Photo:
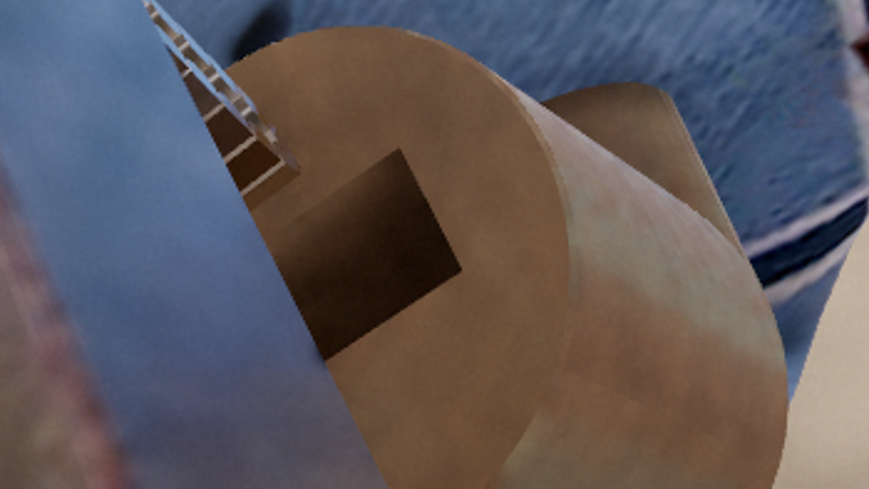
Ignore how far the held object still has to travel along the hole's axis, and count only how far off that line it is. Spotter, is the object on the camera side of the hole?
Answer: Yes
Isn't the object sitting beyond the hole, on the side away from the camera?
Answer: No
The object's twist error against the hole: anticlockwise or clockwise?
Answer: The twist error is anticlockwise.
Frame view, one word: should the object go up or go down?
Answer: up
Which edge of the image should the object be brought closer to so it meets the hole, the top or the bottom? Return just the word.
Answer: top
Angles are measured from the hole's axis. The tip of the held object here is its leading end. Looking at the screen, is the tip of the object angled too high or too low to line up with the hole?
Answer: Too low
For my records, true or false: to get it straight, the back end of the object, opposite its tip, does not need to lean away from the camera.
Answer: True
